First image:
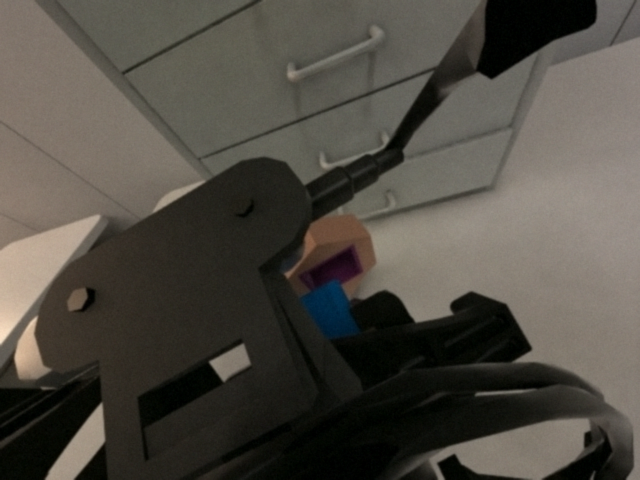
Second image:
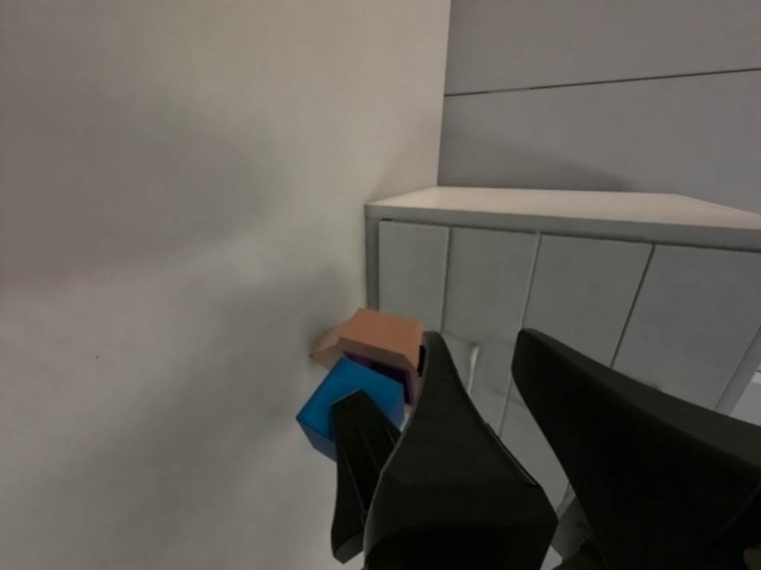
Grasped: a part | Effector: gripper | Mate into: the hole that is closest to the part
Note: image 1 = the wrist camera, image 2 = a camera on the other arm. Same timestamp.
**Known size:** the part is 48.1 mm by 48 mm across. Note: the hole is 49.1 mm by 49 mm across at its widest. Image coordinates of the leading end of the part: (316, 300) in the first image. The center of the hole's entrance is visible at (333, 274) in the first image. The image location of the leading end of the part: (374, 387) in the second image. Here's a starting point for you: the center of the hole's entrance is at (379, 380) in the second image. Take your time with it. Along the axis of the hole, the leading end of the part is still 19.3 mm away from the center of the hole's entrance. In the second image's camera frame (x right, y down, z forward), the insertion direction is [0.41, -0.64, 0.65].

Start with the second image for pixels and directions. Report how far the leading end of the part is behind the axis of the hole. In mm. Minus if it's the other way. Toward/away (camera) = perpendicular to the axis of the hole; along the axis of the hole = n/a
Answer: -26.2
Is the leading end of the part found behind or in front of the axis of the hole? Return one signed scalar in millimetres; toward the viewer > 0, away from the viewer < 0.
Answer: 26.2
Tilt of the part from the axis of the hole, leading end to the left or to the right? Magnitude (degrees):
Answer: 5° right
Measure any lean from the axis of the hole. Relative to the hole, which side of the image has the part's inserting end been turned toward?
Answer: Right
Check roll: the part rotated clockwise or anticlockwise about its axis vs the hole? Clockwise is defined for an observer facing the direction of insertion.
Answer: clockwise
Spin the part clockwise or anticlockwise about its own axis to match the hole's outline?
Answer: anticlockwise
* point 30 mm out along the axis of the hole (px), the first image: (348, 300)
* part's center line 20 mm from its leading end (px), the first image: (325, 321)
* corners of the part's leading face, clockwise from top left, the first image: (282, 305), (336, 277), (343, 296), (299, 319)
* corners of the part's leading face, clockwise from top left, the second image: (340, 355), (403, 384), (405, 418), (350, 390)
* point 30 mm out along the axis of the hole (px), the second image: (363, 413)
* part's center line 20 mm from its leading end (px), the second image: (359, 412)
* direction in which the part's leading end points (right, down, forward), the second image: [0.49, -0.61, 0.62]
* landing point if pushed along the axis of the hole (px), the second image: (385, 365)
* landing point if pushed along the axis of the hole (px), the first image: (308, 283)
